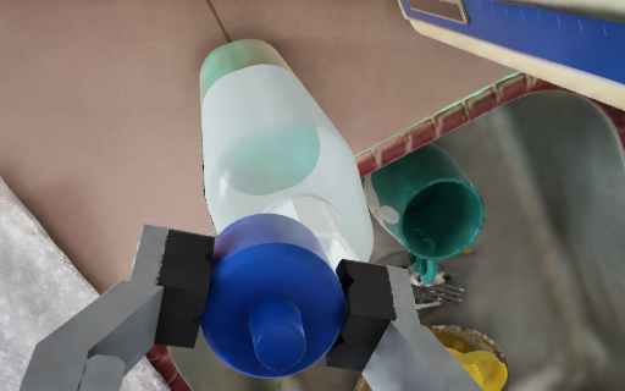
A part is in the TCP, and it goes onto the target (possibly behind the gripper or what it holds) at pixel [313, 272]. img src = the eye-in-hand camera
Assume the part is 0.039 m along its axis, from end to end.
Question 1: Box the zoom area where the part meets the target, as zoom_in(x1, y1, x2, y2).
zoom_in(70, 41, 420, 391)
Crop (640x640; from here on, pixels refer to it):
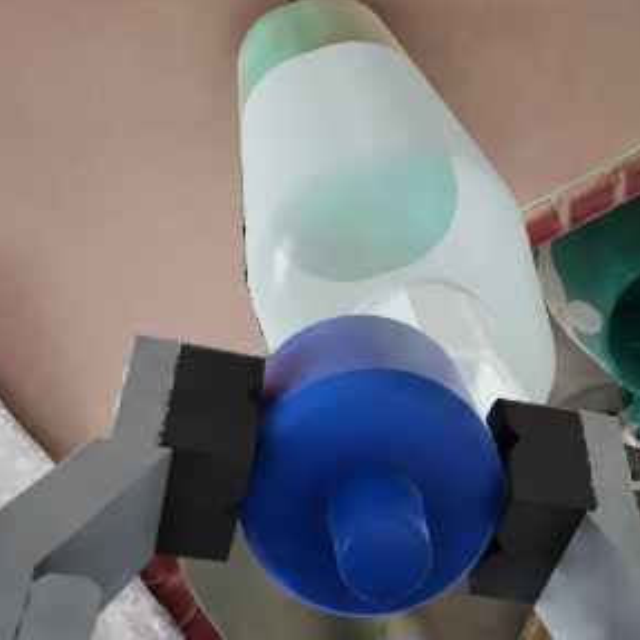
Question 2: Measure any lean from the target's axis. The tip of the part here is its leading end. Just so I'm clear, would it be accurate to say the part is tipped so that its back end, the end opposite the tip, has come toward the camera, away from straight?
Yes
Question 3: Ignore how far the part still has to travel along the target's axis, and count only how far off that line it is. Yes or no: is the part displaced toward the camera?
Yes
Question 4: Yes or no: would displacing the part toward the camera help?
No
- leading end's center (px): (358, 421)
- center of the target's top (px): (445, 422)
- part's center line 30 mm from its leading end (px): (378, 525)
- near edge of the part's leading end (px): (326, 317)
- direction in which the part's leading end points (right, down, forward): [-0.14, -0.23, 0.96]
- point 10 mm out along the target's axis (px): (458, 460)
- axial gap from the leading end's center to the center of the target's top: 5.5 mm
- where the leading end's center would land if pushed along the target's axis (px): (353, 401)
